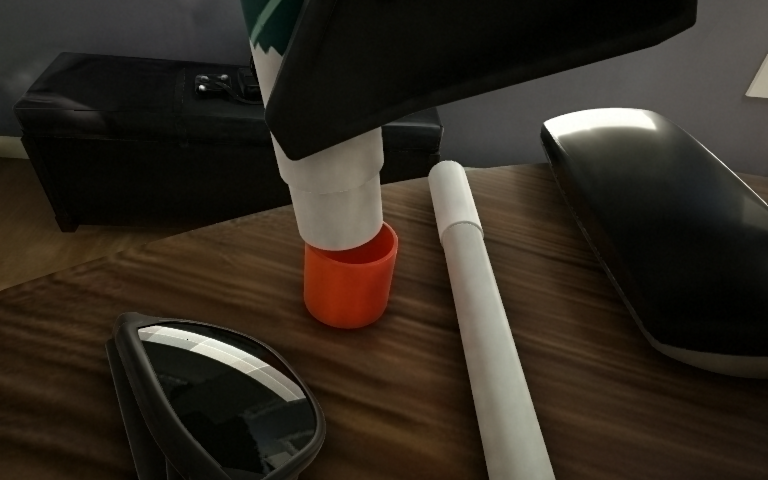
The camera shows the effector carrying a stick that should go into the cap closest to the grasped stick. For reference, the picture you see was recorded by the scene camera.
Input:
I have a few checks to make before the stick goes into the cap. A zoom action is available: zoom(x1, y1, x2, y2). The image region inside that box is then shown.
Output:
zoom(270, 110, 460, 300)
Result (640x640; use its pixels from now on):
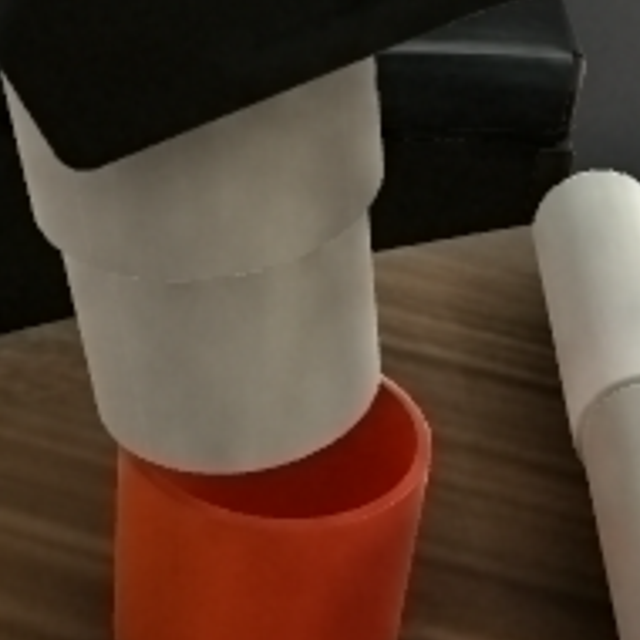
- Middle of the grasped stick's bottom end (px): (238, 378)
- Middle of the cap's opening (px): (277, 427)
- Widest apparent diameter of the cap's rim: 283 px
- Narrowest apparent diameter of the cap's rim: 168 px
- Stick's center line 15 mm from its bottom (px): (215, 227)
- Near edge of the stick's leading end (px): (229, 473)
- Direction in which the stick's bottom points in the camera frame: [0.06, 0.76, 0.65]
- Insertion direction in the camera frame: [-0.12, 0.79, 0.60]
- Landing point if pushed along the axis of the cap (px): (234, 429)
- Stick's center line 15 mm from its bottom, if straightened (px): (252, 221)
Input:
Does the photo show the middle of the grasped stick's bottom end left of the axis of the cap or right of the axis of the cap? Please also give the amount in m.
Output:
0.0036 m left
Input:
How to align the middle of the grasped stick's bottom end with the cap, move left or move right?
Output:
Right
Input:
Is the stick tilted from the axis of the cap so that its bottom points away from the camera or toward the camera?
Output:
Away
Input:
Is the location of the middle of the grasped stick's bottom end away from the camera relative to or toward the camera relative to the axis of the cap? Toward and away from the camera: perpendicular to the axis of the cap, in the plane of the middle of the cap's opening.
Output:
Toward
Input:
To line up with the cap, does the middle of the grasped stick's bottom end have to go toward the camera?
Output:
No
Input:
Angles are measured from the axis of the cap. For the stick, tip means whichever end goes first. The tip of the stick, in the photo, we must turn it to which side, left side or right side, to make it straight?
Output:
left
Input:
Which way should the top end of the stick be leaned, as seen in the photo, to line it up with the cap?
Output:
Right
